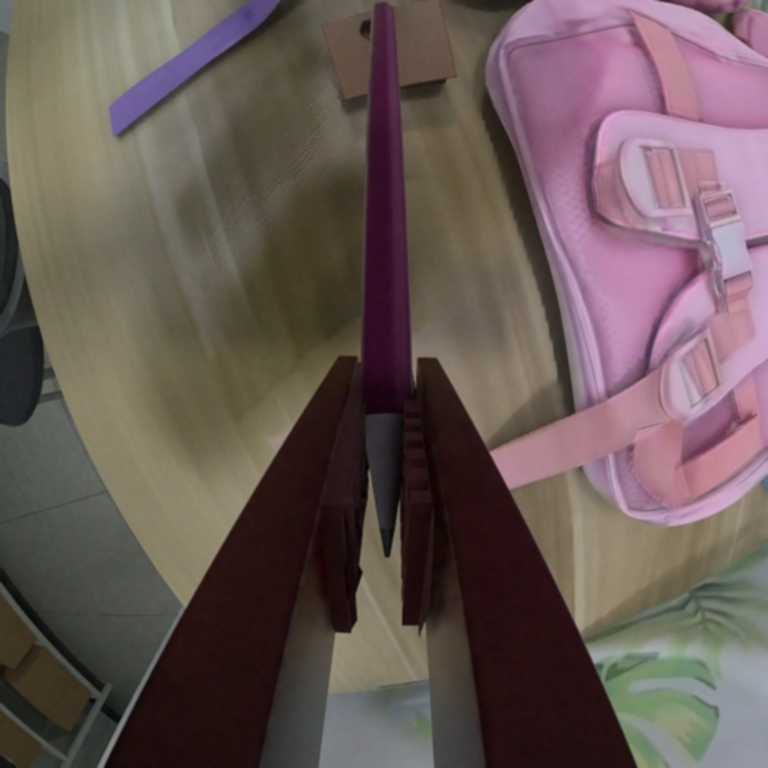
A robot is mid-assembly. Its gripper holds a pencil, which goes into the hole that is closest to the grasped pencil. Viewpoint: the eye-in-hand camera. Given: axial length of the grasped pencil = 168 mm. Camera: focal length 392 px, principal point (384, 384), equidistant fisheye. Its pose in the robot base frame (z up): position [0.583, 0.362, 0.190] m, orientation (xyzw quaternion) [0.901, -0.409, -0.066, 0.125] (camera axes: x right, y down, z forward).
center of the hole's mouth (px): (371, 29)
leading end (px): (382, 10)
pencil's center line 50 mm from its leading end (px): (383, 66)
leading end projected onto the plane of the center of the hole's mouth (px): (382, 12)
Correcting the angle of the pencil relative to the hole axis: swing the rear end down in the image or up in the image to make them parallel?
up
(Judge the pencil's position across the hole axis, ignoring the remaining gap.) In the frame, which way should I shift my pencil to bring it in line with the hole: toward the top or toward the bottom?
bottom
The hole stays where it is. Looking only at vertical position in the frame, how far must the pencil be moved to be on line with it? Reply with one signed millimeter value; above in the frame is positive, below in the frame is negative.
-8 mm
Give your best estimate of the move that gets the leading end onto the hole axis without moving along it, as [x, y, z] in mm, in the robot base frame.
[-7.7, -0.9, -4.0]
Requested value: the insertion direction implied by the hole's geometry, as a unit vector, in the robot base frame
[0.39, 0.38, -0.84]
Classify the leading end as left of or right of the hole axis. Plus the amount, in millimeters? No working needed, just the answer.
right, 4 mm
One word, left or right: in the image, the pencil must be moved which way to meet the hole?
left
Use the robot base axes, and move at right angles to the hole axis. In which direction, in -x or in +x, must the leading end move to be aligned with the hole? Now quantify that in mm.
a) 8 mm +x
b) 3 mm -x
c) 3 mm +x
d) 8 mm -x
d
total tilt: 26°
